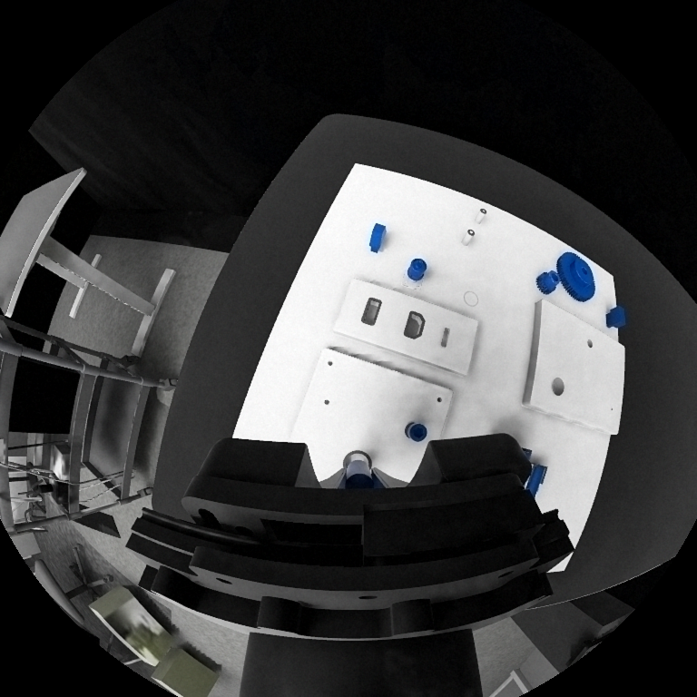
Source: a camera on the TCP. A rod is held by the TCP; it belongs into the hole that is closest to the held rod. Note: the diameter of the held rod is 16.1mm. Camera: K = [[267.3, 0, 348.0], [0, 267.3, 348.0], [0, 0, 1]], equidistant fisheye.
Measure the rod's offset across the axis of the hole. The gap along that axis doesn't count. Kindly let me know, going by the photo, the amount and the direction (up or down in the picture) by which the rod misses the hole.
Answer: Down, 2.4 mm
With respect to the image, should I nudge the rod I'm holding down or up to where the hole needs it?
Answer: up
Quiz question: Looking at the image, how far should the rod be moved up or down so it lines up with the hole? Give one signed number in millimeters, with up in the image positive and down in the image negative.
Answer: +2.4 mm
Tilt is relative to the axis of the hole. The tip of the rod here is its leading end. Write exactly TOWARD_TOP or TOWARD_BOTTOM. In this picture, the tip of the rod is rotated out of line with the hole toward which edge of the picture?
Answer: TOWARD_BOTTOM
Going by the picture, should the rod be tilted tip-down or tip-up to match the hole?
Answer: tip-up
